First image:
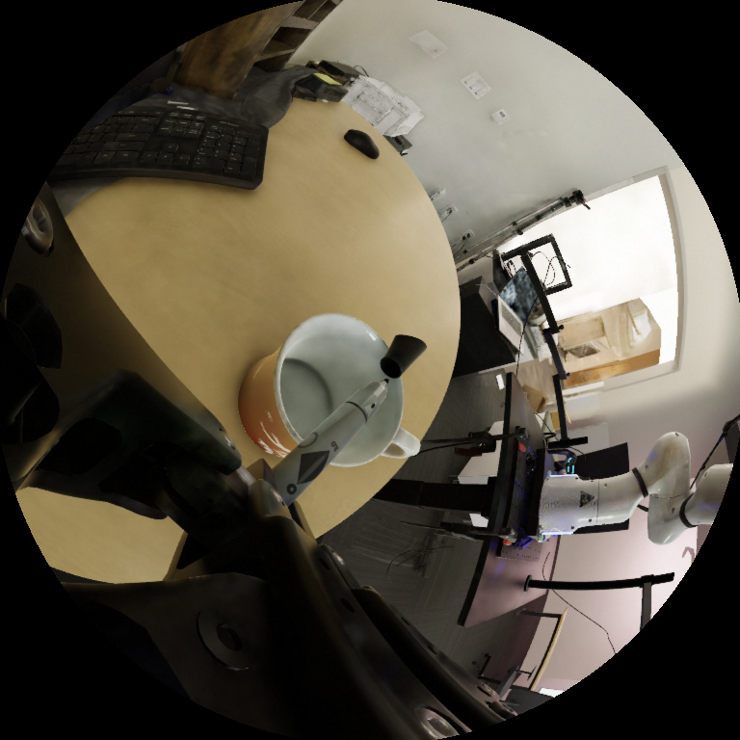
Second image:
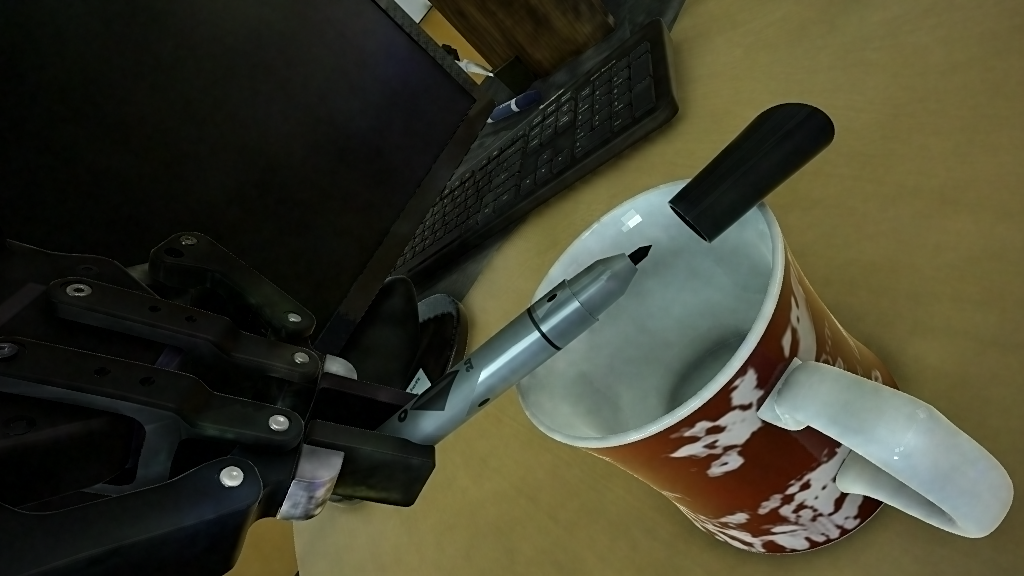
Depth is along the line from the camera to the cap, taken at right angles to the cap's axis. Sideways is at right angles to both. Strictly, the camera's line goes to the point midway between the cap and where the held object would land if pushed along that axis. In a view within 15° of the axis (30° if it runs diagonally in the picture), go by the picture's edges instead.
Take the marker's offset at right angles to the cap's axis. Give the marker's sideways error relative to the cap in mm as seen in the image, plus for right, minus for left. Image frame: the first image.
+3.7 mm
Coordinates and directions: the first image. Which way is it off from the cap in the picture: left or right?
Right
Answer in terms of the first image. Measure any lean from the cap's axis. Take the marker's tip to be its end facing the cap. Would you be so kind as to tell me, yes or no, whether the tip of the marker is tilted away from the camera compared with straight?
Yes
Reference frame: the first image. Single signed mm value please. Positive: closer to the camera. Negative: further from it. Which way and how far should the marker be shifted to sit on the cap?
-3.6
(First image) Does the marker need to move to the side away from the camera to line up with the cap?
Yes
